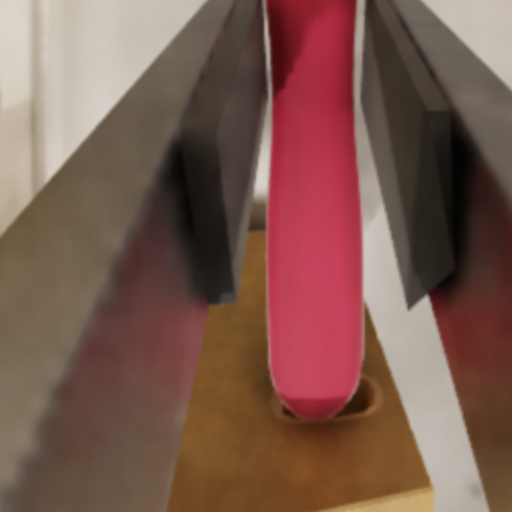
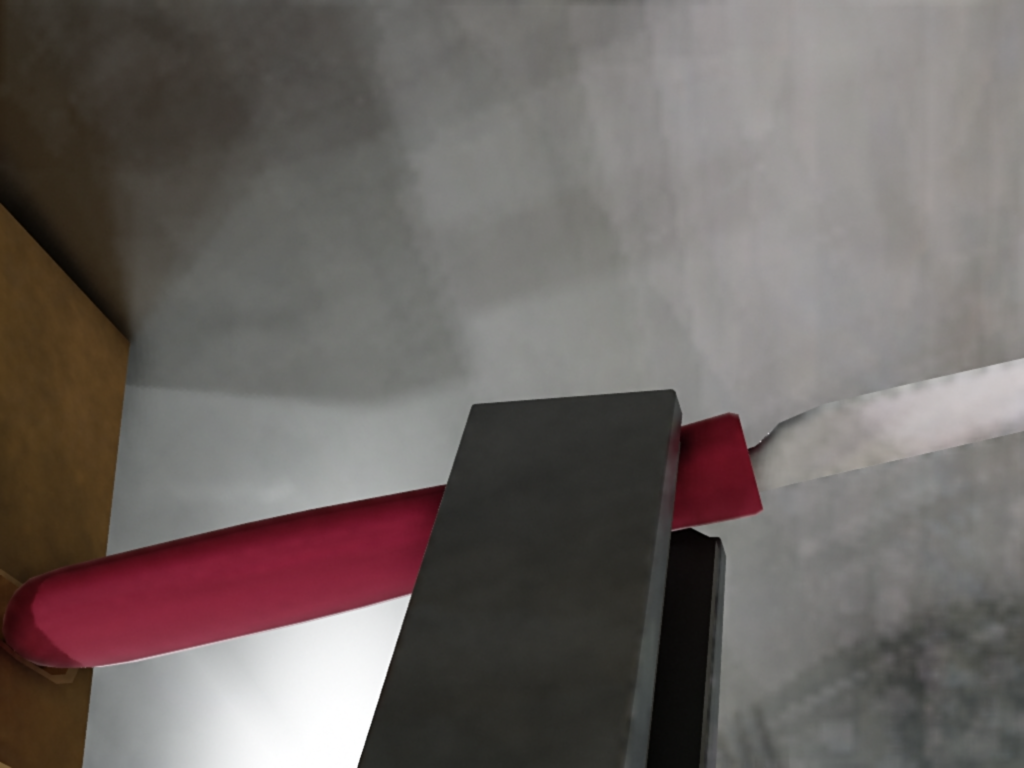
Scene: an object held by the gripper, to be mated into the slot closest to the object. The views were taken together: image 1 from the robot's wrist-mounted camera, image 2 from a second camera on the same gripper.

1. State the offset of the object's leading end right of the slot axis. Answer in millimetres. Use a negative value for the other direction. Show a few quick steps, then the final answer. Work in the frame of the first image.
Leading end at (317, 409), slot at (327, 396)
Gap along the axis ≈ 1.0 mm
Pushed straight in, it lands at (317, 413)
Its miss has a component of 10.2 px left
Scale that way ≈ 4.42 px/mm
Offset = 10.2 / 4.42 = 2.3 mm
So: -2.3
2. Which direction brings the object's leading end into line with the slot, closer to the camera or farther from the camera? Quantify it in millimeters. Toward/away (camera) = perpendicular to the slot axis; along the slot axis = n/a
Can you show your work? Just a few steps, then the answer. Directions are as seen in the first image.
The first image: leading end at (317, 409), slot at (327, 396)
The second image: leading end at (14, 636), slot at (25, 624)
Let g be the gap along the axis, d the offset away from the first image's camera, and s the offset to the right in the first image
s ≈ -2.3 mm
In the first image it looks -2.2 mm out along the axis: 0.65 g + 0.76 d + 0.01 s = -2.2
In the second image it looks 1.1 mm across the axis (down is positive): -0.73 d + 0.69 s = 1.1
Solving: g = 1.0 mm, d = -3.7 mm
So: farther, 3.7 mm
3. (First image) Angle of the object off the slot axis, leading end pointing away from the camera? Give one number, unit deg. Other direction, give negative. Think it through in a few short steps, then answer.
If it were straight, the object would be seen about 39° from end-on
It's seen about 37° from end-on
Its tail end leans 39 - 37 = 2° closer to the camera, so its leading end points farther from the camera
So: +2
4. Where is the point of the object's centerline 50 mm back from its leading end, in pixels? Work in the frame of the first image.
(315, 203)
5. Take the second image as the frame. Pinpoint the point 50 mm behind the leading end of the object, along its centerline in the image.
(358, 556)
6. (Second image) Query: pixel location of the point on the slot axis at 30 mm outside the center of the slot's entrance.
(222, 570)
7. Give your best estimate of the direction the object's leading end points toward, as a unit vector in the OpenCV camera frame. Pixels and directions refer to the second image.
[-0.95, 0.24, 0.19]
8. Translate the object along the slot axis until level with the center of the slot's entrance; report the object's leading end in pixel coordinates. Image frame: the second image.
(8, 637)
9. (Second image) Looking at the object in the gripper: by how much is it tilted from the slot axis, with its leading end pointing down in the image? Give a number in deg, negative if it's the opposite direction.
-2
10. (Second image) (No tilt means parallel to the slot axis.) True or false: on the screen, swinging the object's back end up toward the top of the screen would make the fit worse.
False
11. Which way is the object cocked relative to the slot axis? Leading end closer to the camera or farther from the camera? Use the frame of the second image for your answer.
farther
